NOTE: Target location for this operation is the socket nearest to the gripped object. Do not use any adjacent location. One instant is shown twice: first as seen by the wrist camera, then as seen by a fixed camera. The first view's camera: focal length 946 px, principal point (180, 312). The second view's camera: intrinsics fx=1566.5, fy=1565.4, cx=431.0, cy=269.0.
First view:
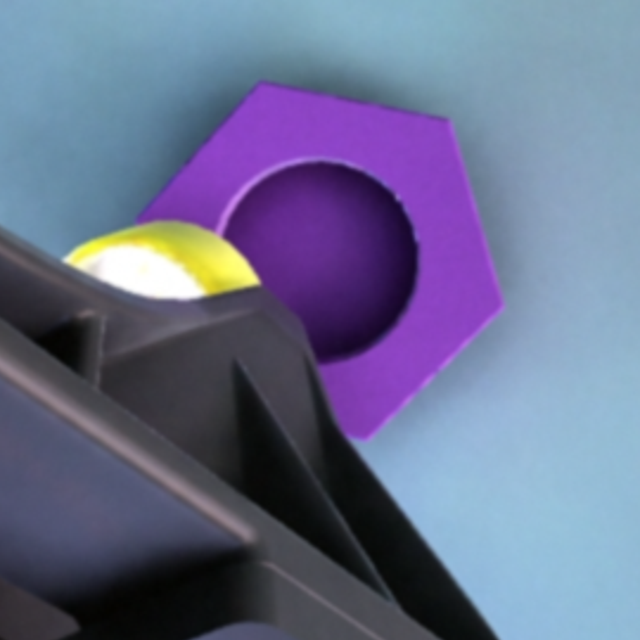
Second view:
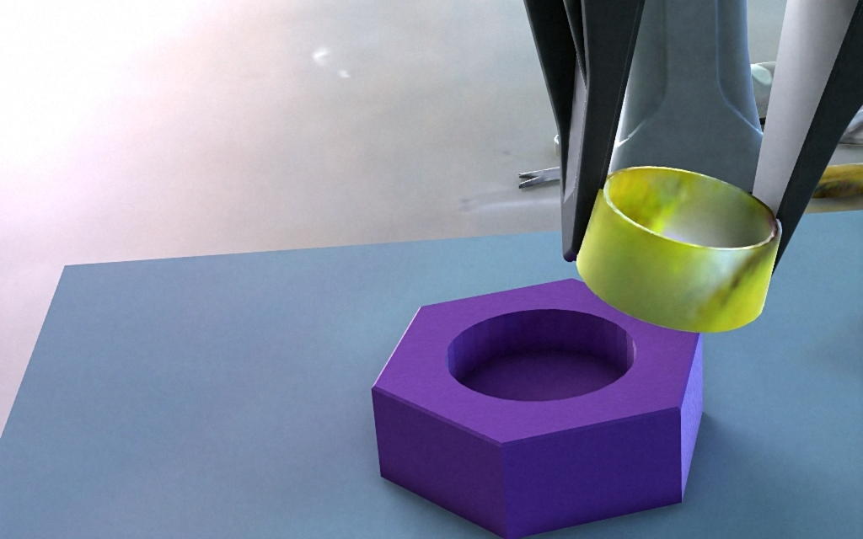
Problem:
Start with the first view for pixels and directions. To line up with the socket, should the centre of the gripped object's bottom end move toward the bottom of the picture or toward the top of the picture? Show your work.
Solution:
Leading end at (174, 325), socket at (313, 262)
Gap along the axis ≈ 15.5 mm
Pushed straight in, it lands at (189, 318)
Its miss has a component of 57.9 px toward the bottom of the picture
Scale that way ≈ 5.1 px/mm
Offset = 57.9 / 5.1 = 11.4 mm
So: up
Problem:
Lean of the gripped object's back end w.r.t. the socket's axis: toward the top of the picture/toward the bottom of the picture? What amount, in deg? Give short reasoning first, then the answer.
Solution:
Leading end at (174, 325)
10 mm back along its center line: (149, 336)
If it were straight, that would be at (162, 331)
The difference has a component of 5.3 px toward the bottom of the picture
At about 5.76 px/mm, that's 5.3 / 5.76 = 0.9 mm
Its back end leans asin(0.9 / 10) = 5° that way, so its leading end points toward the top of the picture
So: 5° down
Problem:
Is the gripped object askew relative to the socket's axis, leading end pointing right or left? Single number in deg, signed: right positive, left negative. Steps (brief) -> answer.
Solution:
Leading end at (174, 325)
10 mm back along its center line: (149, 336)
If it were straight, that would be at (162, 331)
The difference has a component of 13.3 px left
At about 5.65 px/mm, that's 13.3 / 5.65 = 2.4 mm
Its back end leans asin(2.4 / 10) = 14° that way, so its leading end points right
So: 14
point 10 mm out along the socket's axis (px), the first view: (310, 263)
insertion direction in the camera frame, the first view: [0.19, -0.08, 0.98]
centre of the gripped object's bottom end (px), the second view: (668, 284)
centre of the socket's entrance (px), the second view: (540, 352)
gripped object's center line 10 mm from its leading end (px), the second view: (680, 241)
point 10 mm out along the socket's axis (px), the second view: (537, 310)
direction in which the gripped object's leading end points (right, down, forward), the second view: [-0.17, 0.87, 0.47]
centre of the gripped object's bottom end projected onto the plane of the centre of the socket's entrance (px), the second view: (669, 351)
